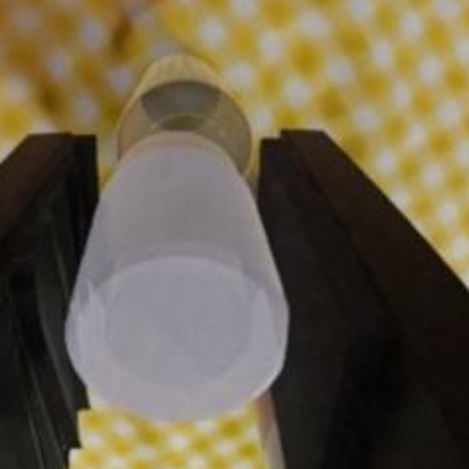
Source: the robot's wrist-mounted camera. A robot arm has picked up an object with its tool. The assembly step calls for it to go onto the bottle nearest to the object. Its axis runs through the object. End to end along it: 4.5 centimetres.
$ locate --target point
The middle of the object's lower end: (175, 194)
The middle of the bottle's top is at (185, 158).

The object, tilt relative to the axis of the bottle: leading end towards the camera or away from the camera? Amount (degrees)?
towards, 2°

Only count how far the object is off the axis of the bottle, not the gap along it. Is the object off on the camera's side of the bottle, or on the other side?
the other side

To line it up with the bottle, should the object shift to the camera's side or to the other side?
the camera's side

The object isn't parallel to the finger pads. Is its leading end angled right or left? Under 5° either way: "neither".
neither
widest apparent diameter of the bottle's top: 89 px
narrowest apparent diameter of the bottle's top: 84 px
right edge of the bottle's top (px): (230, 156)
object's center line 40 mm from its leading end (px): (178, 322)
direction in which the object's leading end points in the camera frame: [-0.02, -0.47, 0.88]
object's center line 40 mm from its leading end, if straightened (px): (177, 310)
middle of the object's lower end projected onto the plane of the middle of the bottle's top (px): (175, 170)
